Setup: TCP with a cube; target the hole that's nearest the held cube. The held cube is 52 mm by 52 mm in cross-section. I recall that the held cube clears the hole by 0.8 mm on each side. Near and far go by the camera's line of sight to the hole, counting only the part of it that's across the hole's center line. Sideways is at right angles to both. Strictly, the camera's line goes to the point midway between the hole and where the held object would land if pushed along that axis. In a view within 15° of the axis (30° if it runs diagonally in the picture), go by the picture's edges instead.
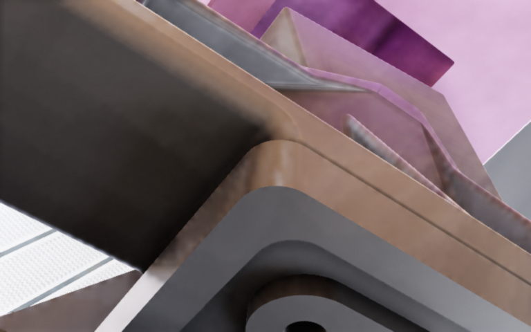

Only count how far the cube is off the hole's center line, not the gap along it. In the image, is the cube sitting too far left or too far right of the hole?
Left
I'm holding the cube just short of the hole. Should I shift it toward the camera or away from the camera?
I should shift it toward the camera.
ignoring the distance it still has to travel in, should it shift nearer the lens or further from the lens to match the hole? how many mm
nearer the lens, 3.0 mm
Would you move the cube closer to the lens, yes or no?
Yes
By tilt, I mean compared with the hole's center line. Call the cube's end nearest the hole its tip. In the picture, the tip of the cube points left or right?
right
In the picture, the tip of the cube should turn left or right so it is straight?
left
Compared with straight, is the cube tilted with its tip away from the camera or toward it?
It's tilted with its tip toward the camera.
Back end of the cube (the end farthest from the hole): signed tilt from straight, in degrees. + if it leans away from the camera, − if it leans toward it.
2.9°
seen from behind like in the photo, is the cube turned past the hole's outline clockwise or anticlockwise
anticlockwise
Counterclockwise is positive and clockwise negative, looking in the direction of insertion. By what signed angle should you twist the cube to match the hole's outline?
-4.6°
